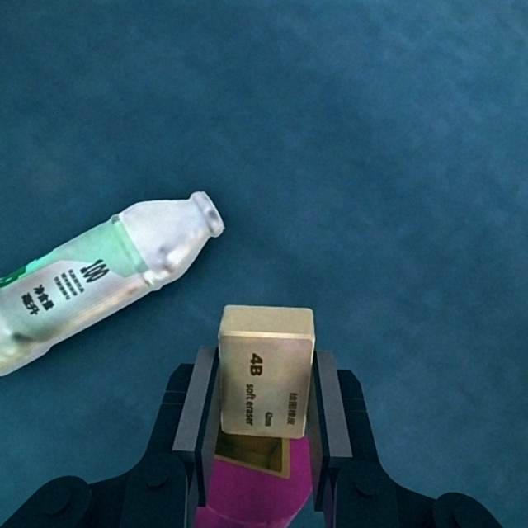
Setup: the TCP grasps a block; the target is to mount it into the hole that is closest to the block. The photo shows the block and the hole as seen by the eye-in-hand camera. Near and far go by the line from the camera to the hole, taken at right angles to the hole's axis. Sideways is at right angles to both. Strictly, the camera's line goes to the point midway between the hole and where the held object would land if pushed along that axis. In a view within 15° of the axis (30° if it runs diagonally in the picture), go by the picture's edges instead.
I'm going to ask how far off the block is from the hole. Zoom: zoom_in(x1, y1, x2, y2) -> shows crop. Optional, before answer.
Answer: zoom_in(150, 248, 430, 528)
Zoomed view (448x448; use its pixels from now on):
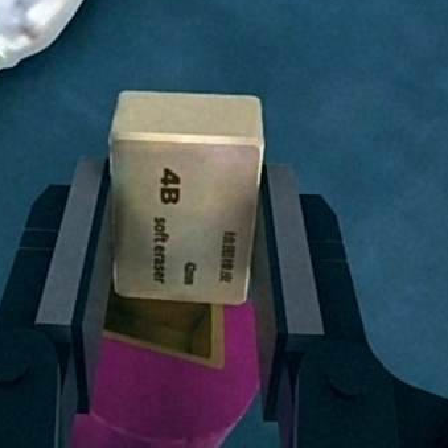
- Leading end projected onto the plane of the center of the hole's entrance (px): (152,331)
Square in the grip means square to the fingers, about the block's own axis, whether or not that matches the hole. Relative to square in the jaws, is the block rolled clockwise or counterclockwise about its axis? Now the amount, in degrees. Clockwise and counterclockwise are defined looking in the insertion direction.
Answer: Clockwise, 1 degree
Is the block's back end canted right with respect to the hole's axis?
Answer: No
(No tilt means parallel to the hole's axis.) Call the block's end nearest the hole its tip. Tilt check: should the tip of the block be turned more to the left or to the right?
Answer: left
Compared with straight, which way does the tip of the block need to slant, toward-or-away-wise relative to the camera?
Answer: Toward the camera
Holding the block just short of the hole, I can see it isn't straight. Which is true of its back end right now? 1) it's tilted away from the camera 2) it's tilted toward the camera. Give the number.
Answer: 2
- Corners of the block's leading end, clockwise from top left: (123,250), (244,256), (245,308), (115,301)
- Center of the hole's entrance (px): (153,313)
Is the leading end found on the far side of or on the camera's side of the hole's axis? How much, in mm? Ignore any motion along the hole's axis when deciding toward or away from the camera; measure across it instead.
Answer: Camera's side, 4 mm
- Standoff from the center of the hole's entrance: 19 mm
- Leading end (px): (182,278)
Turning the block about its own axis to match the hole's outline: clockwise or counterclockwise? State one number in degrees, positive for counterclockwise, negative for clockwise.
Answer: 0
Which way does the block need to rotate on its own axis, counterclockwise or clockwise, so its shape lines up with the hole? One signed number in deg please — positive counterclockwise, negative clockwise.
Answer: 0
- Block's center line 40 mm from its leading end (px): (184,130)
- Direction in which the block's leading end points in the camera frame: [-0.01, 0.86, 0.51]
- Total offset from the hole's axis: 5 mm
